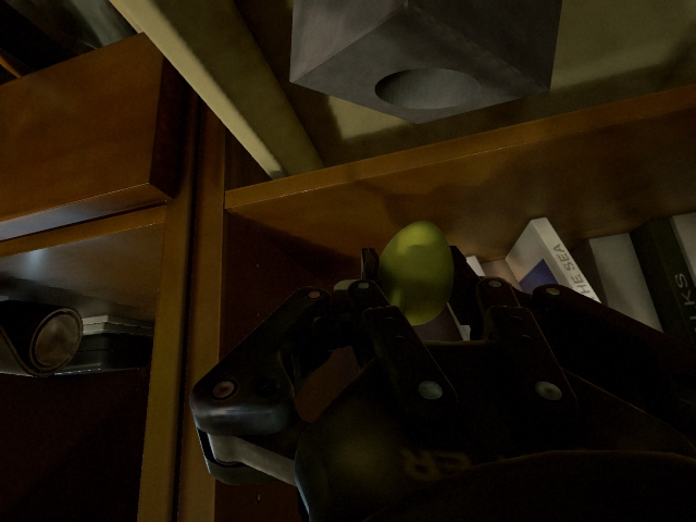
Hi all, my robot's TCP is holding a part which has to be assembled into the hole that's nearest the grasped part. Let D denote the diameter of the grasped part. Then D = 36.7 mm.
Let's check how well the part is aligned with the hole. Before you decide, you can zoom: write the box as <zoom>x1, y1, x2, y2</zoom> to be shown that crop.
<zoom>260, 20, 650, 410</zoom>
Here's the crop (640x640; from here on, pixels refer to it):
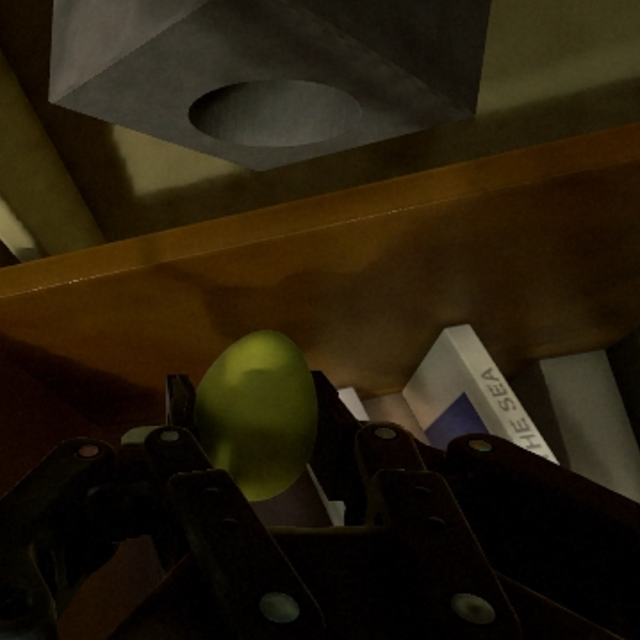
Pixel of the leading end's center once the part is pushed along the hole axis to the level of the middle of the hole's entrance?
(293, 130)
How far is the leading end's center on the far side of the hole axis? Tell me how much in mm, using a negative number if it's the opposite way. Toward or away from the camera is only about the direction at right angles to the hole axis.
7.5
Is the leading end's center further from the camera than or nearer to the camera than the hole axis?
further
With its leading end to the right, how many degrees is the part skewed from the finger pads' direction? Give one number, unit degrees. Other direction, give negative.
4
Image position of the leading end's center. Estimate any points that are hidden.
(272, 334)
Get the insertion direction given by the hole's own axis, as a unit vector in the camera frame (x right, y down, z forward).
[0.07, -0.99, -0.12]
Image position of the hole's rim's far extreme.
(270, 146)
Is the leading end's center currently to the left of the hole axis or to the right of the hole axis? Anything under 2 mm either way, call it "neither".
right
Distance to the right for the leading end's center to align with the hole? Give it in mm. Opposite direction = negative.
-5.3
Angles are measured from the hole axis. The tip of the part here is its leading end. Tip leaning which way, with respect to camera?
Toward the camera.
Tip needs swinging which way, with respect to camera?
Away from the camera.
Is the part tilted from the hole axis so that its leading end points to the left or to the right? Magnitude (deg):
6° right
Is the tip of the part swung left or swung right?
It's swung right.
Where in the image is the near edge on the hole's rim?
(273, 79)
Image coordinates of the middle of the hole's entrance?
(271, 118)
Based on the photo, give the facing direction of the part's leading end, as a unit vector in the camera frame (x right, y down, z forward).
[0.07, -0.80, -0.60]
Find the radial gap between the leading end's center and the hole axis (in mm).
9.2
